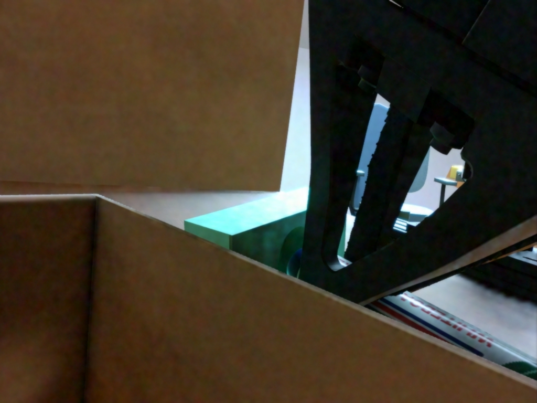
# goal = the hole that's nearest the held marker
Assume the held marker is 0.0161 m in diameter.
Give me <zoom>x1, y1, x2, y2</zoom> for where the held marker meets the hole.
<zoom>240, 170, 460, 390</zoom>
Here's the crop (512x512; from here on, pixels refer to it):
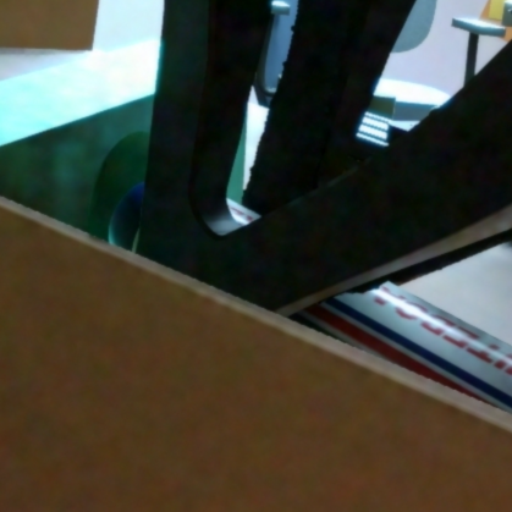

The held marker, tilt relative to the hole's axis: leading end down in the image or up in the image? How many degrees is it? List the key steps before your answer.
Leading end at [137, 217]
30 mm back along its center line: [306, 317]
If it were straight, that would be at [339, 283]
The difference has a component of 41.8 px down in the image
At about 8.61 px/mm, that's 41.8 / 8.61 = 4.9 mm
Its rear end leans asin(4.9 / 30) = 9° that way, so its leading end points up in the image
=> up, 9°

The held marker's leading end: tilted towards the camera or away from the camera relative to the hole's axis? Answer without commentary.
away

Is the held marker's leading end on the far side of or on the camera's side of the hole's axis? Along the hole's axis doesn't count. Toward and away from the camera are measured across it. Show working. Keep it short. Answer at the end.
Leading end at [137, 217], hole at [130, 197]
Gap along the axis ≈ 1.5 mm
Pushed straight in, it lands at [128, 215]
Its miss has a component of 3.0 px away from the camera
Scale that way ≈ 4.0 px/mm
Offset = 3.0 / 4.0 = 0.8 mm
=> far side

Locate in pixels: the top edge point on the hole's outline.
[150, 132]

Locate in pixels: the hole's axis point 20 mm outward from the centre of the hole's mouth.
[257, 236]
